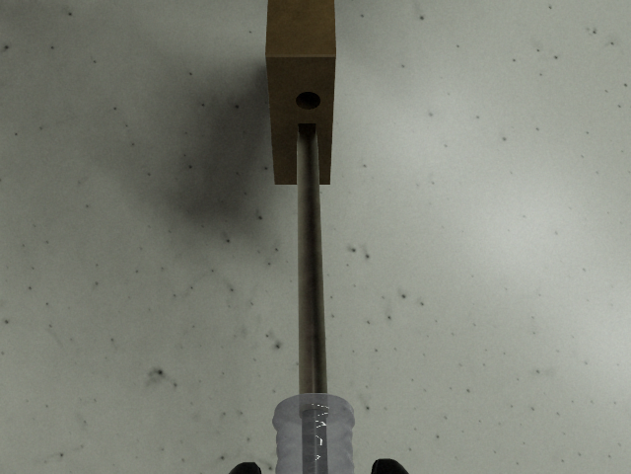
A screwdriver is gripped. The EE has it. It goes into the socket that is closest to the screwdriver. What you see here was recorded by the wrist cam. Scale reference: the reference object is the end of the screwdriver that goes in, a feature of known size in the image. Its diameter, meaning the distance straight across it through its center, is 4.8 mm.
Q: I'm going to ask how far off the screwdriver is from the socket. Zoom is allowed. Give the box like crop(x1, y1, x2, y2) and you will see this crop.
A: crop(200, 80, 400, 280)
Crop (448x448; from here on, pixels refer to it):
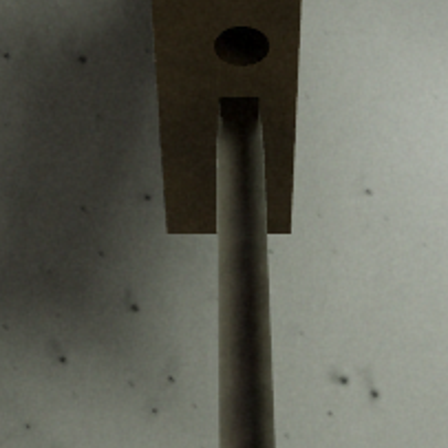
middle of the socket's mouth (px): (241, 46)
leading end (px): (239, 99)
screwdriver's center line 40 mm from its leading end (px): (245, 403)
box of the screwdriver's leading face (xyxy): [218, 94, 259, 104]
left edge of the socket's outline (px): (214, 46)
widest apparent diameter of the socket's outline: 56 px
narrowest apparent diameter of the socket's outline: 39 px
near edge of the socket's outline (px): (241, 26)
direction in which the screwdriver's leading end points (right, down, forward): [-0.02, -0.77, 0.64]
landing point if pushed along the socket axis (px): (239, 82)
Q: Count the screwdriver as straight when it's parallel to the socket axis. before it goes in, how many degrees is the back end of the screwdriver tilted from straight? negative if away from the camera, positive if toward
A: +7°
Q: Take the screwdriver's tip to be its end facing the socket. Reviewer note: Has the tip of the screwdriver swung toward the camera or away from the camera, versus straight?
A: The tip has swung 7° away from the camera.
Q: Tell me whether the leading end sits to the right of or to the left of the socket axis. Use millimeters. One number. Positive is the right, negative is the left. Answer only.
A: -0.3
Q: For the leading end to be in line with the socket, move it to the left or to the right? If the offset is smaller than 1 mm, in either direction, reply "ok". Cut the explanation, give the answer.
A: ok
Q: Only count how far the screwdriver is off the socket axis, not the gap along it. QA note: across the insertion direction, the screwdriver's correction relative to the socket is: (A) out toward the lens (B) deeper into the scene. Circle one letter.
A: A
